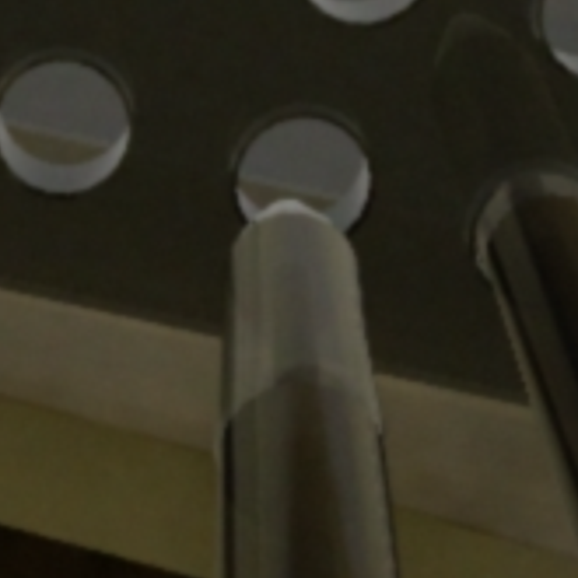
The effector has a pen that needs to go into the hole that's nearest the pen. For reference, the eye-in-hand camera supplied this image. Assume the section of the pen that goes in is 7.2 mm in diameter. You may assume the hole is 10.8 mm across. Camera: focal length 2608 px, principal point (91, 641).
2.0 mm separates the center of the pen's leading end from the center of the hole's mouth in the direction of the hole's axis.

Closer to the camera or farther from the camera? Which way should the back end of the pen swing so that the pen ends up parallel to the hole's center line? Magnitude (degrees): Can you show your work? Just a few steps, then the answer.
If it were straight, the pen would be seen about 17° from end-on
It's seen about 16° from end-on
Its back end leans 17 - 16 = 1° closer to the camera, so its leading end points farther from the camera
=> 1° farther
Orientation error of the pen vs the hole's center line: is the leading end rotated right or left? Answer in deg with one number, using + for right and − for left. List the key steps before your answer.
Leading end at (287, 218)
50 mm back along its center line: (299, 432)
If it were straight, that would be at (319, 444)
The difference has a component of 18.5 px left
At about 15.4 px/mm, that's 18.5 / 15.4 = 1.2 mm
Its back end leans asin(1.2 / 50) = 1° that way, so its leading end points right
=> +1
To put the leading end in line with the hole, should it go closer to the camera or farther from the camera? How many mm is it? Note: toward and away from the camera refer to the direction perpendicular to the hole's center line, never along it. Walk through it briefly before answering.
Leading end at (287, 218), hole at (303, 184)
Gap along the axis ≈ 2.0 mm
Pushed straight in, it lands at (286, 211)
Its miss has a component of 24.2 px farther from the camera
Scale that way ≈ 11.68 px/mm
Offset = 24.2 / 11.68 = 2.1 mm
=> 2.1 mm closer
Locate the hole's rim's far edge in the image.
(312, 247)
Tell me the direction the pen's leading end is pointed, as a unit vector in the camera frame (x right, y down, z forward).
[0.05, -0.43, 0.90]
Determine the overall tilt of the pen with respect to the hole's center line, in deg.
2
